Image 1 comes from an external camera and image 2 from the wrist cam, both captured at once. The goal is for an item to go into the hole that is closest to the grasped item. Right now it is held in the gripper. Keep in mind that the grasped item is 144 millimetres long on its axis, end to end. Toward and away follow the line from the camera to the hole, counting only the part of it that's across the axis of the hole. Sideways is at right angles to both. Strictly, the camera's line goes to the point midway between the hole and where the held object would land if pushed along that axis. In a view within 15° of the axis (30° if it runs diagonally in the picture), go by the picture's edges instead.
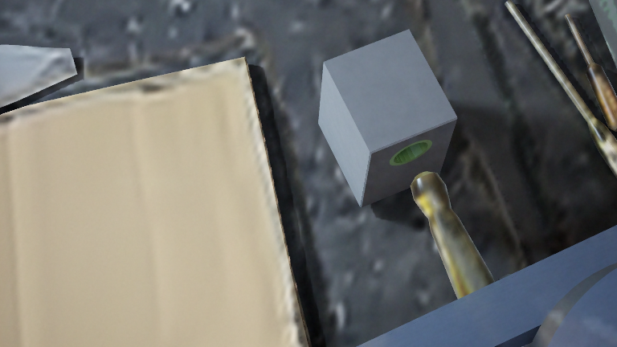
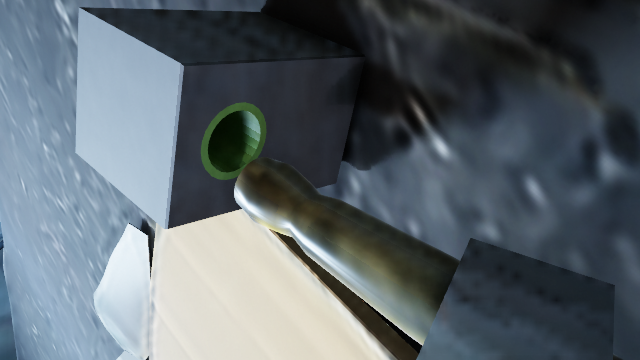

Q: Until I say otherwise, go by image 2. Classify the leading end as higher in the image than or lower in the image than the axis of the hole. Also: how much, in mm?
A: Lower, 3.9 mm

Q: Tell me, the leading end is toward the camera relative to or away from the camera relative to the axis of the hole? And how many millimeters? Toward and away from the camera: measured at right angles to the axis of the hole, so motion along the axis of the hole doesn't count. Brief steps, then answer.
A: Image 2: leading end at (247, 177), hole at (235, 142)
Image 1: leading end at (421, 174), hole at (410, 152)
Let g be the gap along the axis, d the offset away from image 2's camera, and s the offset downward in image 2
s ≈ 3.9 mm
In image 2 it looks 4.9 mm out along the axis: 0.72 g + 0.7 d - 0.02 s = 4.9
In image 1 it looks -0.1 mm across the axis (right is positive): -0.77 d - 0.64 s = -0.1
Solving: g = 9.9 mm, d = -3.1 mm
Answer: Toward, 3.1 mm

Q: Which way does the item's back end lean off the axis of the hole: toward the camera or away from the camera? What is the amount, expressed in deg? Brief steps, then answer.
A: If it were straight, the item would be seen about 49° from end-on
It's seen about 53° from end-on
Its back end leans 53 - 49 = 4° away from the camera, so its leading end points toward the camera
Answer: Away, 4°

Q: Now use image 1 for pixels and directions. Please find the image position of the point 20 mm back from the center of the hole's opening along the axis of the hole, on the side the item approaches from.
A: (438, 205)

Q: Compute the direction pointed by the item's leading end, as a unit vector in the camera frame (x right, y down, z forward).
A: [-0.37, -0.88, 0.31]

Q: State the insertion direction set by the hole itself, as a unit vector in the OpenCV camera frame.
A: [-0.41, -0.84, 0.35]

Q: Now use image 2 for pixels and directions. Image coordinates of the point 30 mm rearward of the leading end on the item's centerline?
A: (388, 270)

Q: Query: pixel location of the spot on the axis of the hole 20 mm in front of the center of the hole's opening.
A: (310, 189)

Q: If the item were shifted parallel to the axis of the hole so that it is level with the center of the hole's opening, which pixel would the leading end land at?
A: (212, 153)

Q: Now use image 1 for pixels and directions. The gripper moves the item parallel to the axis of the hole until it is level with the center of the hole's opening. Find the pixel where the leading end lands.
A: (408, 148)
